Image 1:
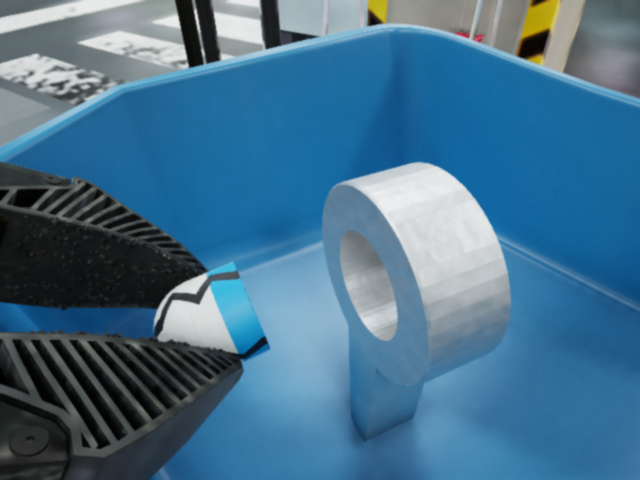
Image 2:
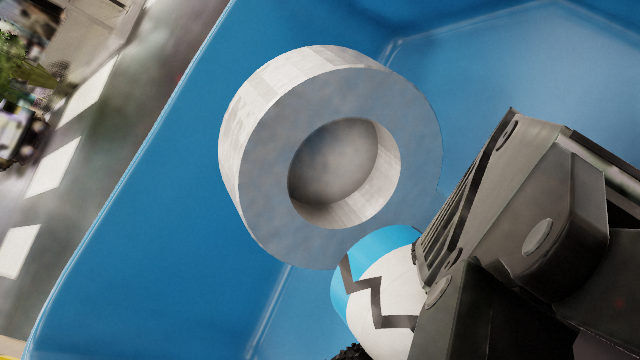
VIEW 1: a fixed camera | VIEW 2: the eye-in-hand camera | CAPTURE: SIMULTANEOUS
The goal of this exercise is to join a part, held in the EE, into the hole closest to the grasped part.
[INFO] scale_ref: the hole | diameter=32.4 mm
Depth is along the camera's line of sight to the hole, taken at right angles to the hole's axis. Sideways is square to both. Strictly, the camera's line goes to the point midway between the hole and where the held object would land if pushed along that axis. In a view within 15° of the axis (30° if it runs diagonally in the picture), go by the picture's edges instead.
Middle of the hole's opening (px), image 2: (345, 174)
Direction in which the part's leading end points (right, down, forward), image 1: [0.90, -0.39, 0.20]
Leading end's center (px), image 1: (251, 305)
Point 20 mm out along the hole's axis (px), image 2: (375, 207)
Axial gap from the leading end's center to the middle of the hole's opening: 31 mm
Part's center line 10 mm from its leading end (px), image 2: (404, 300)
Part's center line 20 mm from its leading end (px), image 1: (184, 335)
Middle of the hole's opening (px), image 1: (365, 285)
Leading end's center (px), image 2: (381, 273)

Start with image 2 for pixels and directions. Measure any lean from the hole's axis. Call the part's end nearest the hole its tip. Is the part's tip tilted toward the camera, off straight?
Yes.
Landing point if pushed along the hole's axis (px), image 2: (335, 215)

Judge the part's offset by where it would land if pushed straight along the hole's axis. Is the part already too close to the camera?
No
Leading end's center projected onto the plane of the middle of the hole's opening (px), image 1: (347, 272)
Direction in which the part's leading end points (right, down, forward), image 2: [-0.43, -0.47, 0.77]

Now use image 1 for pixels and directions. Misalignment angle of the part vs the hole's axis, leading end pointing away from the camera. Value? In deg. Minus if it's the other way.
-7.3
